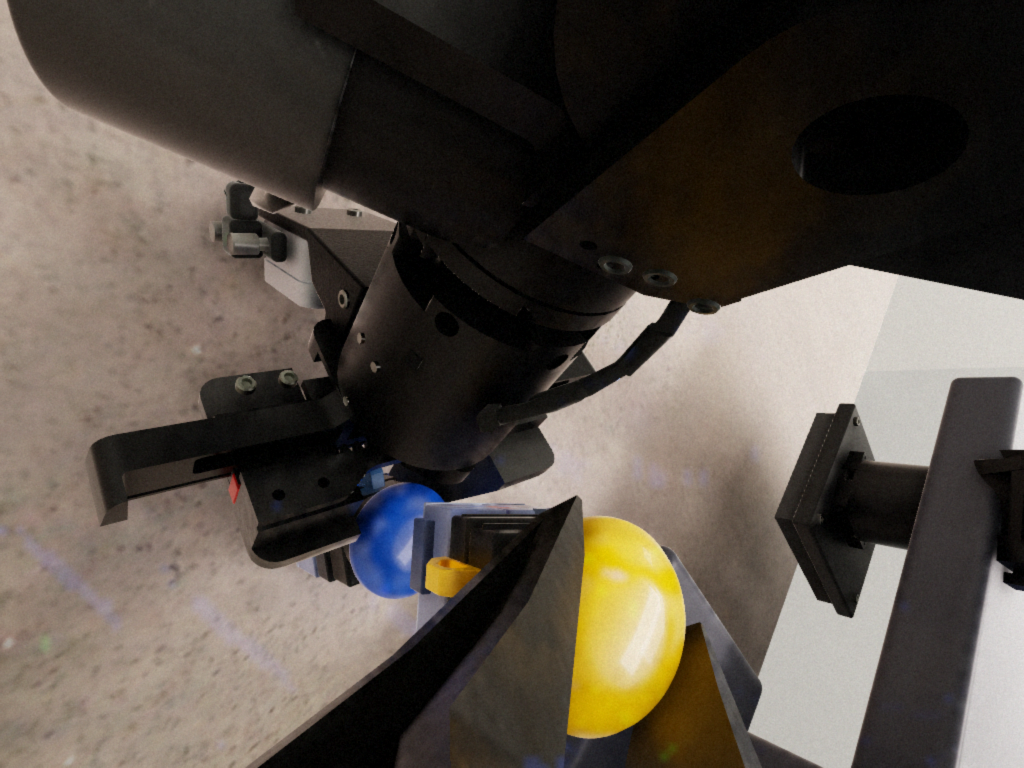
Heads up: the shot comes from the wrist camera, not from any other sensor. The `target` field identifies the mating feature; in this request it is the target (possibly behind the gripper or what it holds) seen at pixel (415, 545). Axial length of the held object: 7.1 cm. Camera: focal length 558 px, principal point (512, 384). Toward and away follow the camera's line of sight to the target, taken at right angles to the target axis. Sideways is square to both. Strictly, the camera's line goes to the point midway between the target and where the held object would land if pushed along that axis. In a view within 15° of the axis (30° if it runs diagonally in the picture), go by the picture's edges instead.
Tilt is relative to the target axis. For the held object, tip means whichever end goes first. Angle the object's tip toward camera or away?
toward
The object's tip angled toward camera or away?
away
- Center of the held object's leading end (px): (468, 569)
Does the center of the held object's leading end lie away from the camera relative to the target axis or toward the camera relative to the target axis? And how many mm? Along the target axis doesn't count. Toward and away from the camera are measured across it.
4.0 mm toward
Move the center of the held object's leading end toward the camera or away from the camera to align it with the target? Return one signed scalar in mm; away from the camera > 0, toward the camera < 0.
4.0
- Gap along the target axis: 36.4 mm
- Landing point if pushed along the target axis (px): (405, 544)
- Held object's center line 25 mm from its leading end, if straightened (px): (524, 592)
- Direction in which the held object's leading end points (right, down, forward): [-0.49, 0.13, 0.86]
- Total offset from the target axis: 4.1 mm
